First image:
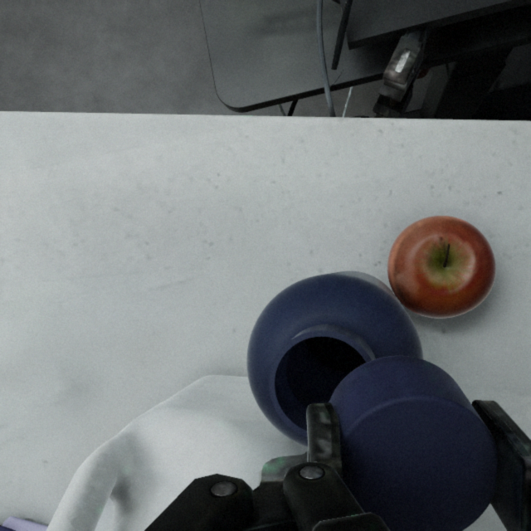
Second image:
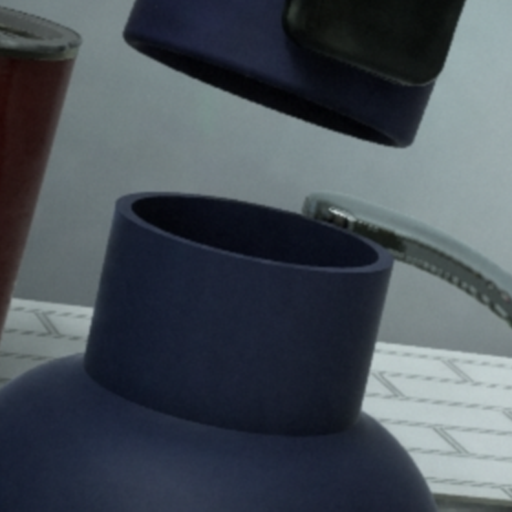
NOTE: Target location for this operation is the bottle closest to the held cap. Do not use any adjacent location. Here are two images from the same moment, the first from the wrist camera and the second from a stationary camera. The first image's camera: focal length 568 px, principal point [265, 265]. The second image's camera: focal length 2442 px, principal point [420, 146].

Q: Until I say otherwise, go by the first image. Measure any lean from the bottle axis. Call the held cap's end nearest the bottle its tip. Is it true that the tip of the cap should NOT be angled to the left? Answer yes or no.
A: yes

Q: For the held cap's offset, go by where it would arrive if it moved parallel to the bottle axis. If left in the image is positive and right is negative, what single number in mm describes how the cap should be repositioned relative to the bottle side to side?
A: +23.0 mm

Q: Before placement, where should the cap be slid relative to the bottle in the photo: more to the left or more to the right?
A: It should be slid more to the left.

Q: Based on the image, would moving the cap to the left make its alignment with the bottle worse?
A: No

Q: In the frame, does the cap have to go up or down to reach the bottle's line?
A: It has to go up in the frame.

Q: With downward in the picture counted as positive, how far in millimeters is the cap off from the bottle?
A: +6.8 mm

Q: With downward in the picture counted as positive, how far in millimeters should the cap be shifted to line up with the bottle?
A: -6.8 mm

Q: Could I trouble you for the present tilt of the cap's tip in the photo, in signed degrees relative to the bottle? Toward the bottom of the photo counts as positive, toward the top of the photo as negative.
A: -13°

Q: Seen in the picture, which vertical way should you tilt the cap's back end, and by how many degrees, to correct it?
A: Up, 13°

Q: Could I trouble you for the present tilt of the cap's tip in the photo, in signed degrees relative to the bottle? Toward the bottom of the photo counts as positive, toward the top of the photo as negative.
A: -13°
